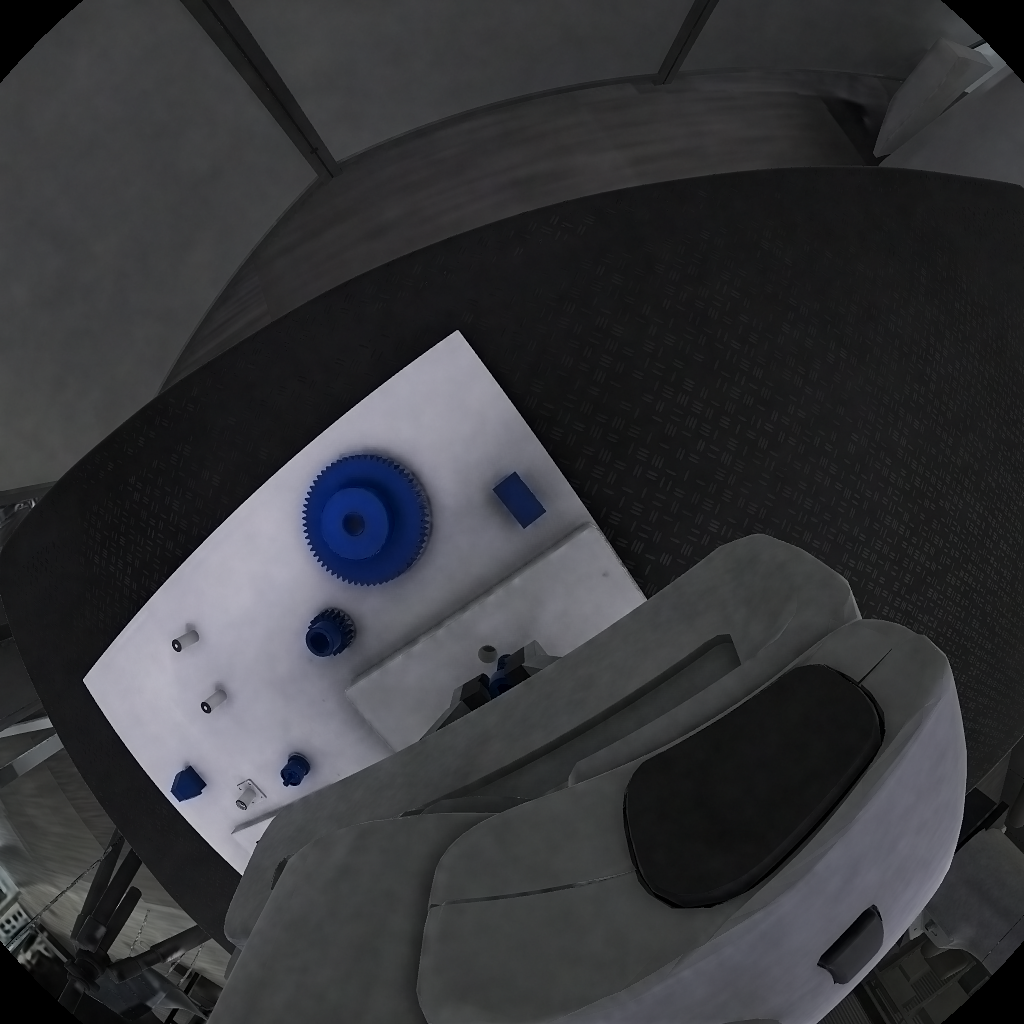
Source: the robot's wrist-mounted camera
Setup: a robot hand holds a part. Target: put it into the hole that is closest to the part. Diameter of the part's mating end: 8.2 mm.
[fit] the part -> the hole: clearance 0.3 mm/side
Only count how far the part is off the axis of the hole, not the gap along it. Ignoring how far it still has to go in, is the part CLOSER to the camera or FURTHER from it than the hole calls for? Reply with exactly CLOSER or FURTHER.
CLOSER

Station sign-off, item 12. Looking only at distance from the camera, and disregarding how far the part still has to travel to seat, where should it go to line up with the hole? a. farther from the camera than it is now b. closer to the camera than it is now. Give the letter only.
a

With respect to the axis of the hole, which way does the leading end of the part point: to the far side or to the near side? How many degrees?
Near side, 1.2°

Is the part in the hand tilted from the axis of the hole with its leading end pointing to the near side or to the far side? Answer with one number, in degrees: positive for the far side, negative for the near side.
-1.2

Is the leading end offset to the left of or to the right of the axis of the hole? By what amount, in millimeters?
Right, 9.2 mm

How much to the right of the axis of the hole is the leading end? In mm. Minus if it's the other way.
9.2

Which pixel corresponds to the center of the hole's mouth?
[487, 654]

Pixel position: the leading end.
[507, 661]

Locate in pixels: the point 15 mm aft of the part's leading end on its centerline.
[505, 677]

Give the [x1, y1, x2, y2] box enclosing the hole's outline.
[478, 645, 497, 663]

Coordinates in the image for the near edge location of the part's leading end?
[508, 653]

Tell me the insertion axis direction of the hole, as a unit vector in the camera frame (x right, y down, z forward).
[0.01, -0.09, 1.00]

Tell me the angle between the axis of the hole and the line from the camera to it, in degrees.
23.4°

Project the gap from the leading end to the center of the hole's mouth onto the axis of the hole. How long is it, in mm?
10.8 mm

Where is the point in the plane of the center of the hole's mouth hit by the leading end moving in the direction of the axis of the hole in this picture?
[507, 652]
